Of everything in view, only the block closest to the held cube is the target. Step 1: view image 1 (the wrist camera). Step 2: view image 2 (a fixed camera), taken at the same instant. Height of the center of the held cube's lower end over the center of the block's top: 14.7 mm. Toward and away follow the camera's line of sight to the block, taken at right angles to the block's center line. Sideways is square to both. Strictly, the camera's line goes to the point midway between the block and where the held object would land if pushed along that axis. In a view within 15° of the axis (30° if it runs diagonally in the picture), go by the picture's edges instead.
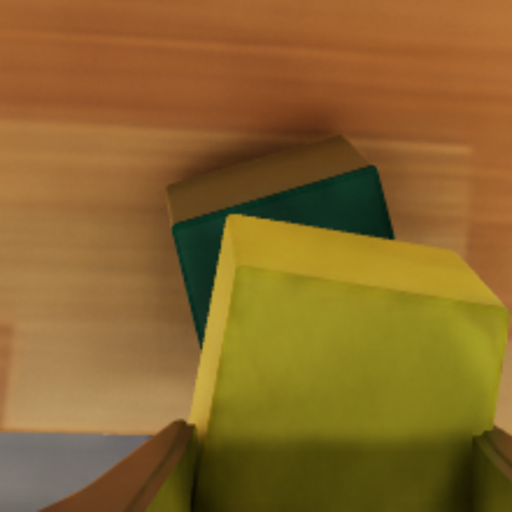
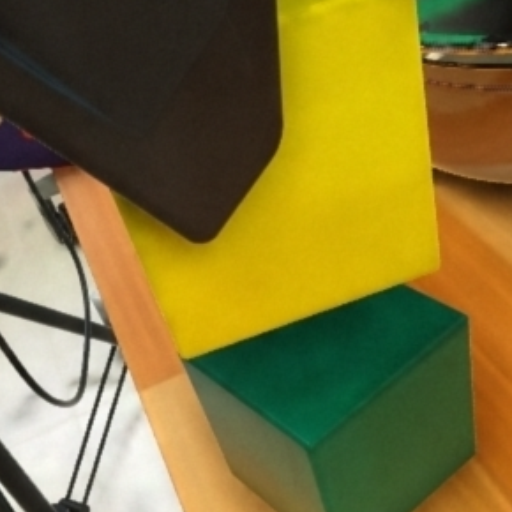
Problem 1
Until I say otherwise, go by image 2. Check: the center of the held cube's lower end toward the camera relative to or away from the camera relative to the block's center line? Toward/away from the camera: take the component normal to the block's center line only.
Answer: Toward
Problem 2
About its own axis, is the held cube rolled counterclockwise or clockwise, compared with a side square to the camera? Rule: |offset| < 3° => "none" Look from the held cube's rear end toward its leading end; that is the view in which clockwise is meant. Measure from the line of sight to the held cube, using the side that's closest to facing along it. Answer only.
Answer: Counterclockwise
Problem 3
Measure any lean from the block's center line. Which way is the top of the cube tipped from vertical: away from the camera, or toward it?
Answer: away
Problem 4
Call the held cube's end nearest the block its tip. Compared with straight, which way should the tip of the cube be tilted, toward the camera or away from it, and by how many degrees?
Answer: Away from the camera, 2°
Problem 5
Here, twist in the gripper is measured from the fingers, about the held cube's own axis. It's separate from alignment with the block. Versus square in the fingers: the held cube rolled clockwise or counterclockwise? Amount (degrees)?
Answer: Clockwise, 10°
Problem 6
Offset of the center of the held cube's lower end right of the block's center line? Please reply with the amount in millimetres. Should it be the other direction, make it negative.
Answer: -1.9
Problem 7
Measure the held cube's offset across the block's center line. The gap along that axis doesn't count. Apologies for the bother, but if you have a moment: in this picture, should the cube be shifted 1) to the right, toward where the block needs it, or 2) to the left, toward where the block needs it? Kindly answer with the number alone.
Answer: 1
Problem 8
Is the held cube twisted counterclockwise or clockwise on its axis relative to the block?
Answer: Clockwise
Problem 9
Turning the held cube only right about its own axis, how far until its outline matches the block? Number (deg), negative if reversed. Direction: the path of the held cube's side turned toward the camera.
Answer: 24
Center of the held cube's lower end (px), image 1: [322, 352]
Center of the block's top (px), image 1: [301, 301]
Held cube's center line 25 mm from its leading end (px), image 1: [346, 423]
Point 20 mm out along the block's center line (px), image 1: [322, 347]
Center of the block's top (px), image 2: [316, 331]
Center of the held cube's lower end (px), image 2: [279, 251]
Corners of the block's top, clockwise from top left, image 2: [173, 347], [324, 240], [473, 313], [305, 448]
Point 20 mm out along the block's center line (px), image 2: [283, 202]
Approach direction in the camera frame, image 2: [0.22, 0.65, 0.73]
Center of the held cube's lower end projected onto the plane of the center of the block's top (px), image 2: [304, 341]
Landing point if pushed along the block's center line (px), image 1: [306, 318]
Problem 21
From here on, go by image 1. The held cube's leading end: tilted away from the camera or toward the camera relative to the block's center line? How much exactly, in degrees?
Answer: Away, 2°
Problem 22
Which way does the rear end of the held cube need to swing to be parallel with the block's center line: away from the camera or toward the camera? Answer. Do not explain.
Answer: Away
